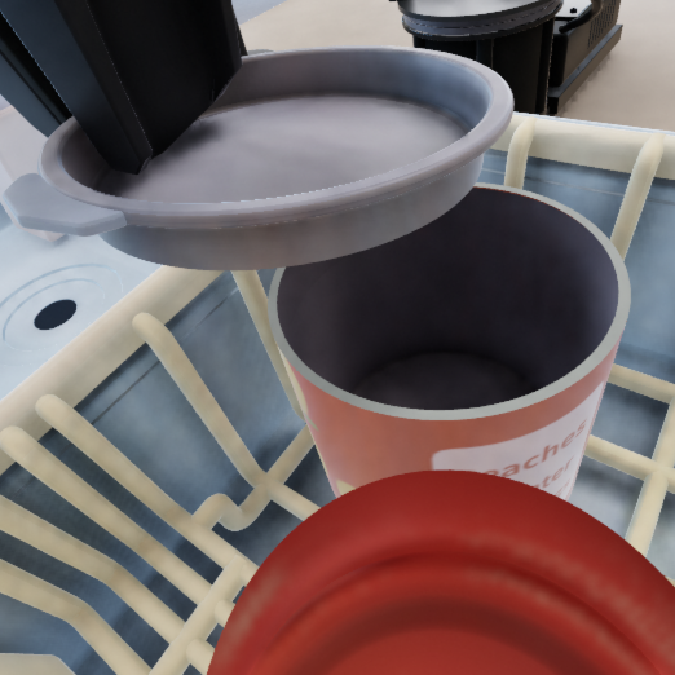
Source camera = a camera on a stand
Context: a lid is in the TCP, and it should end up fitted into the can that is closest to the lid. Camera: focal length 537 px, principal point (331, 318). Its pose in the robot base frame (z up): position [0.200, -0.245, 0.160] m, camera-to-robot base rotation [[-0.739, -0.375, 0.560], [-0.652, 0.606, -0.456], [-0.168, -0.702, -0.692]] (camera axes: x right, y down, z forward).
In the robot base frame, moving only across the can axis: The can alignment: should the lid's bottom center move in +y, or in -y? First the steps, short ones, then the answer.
Move right ≈ 22.2 mm, along [-0.72, -0.69, 0.00]
Move away from the camera ≈ -0.8 mm, along [0.69, -0.72, 0.00]
y: 22.2 × -0.69 + -0.8 × -0.72 = -14.7 mm
Answer: -y
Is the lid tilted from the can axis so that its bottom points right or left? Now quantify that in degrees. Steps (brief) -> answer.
Bottom at (284, 162)
10 mm back along its center line: (273, 94)
If it were straight, that would be at (268, 97)
The difference has a component of 4.7 px right
At about 7.03 px/mm, that's 4.7 / 7.03 = 0.7 mm
Its tail end leans asin(0.7 / 10) = 4° that way, so its bottom points left
Answer: 4 degrees left
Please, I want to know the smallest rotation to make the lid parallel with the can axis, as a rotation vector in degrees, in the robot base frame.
[-7, -1, 0]
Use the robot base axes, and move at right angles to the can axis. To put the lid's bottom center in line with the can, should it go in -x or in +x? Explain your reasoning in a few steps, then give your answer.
Move right ≈ 22.2 mm, along [-0.72, -0.69, 0.00]
Move away from the camera ≈ -0.8 mm, along [0.69, -0.72, 0.00]
x: 22.2 × -0.72 + -0.8 × 0.69 = -16.5 mm
Answer: -x
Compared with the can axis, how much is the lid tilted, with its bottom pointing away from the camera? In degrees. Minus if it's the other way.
-5
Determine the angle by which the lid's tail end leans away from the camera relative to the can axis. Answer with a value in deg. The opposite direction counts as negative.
5
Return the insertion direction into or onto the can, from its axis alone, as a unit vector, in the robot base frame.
[0.00, 0.00, -1.00]
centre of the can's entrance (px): (436, 275)
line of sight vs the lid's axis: 68 degrees
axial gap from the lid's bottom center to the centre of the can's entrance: 26.8 mm
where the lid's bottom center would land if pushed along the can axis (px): (317, 291)
